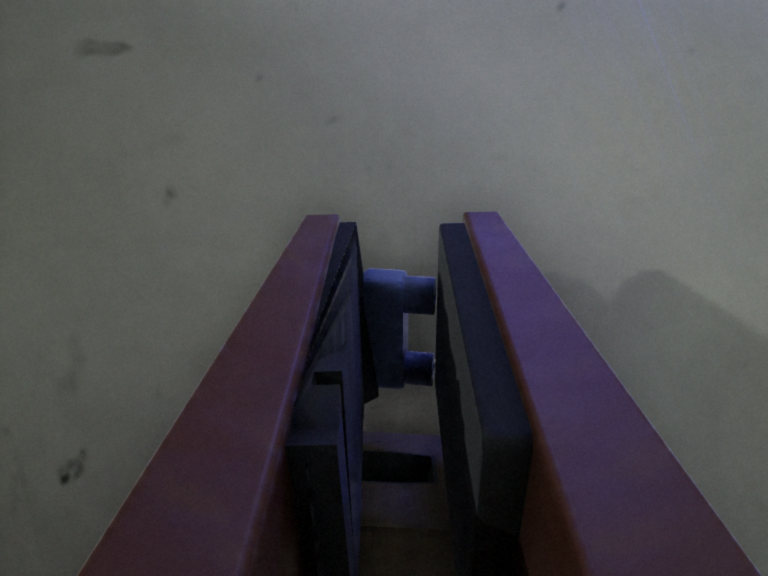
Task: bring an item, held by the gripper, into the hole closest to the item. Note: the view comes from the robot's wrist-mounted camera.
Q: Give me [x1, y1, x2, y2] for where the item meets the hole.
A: [220, 220, 530, 530]
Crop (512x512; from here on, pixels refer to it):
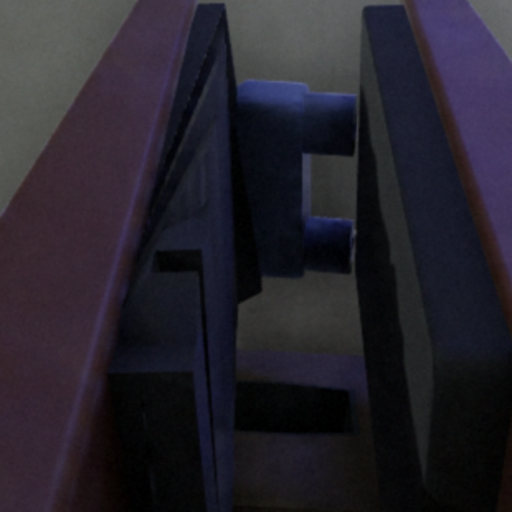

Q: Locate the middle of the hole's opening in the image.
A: (289, 407)

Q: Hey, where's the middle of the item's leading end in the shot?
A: (297, 267)

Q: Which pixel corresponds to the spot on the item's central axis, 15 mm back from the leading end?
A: (293, 127)

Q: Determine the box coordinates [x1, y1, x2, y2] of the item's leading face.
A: [240, 244, 353, 287]

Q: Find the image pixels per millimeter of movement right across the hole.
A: 11.9

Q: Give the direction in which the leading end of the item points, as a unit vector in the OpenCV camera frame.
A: [0.03, 0.84, 0.54]

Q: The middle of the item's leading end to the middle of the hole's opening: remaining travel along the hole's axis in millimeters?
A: 9 mm

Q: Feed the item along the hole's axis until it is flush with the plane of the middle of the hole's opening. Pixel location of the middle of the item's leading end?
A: (288, 350)

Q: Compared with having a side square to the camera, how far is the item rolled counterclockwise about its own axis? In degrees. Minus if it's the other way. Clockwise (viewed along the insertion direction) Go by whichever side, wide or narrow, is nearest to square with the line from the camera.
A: -9

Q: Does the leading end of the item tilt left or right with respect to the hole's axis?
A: Right

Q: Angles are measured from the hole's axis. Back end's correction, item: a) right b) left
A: a

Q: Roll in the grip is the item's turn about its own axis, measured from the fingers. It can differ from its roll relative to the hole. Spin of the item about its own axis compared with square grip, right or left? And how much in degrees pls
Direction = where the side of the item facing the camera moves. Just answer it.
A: Left, 8°

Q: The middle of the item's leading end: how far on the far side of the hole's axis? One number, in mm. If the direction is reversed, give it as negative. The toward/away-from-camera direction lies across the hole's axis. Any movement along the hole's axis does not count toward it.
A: +8

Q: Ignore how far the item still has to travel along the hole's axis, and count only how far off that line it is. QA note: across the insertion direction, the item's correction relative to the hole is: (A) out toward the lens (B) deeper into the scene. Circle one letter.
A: A

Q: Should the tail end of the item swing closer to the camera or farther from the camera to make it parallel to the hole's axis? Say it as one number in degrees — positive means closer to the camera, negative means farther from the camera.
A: -12

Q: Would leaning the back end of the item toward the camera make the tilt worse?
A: Yes

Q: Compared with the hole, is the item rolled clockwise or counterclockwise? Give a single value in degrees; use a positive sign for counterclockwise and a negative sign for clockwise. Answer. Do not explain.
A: -10

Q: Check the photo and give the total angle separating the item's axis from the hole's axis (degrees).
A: 13°
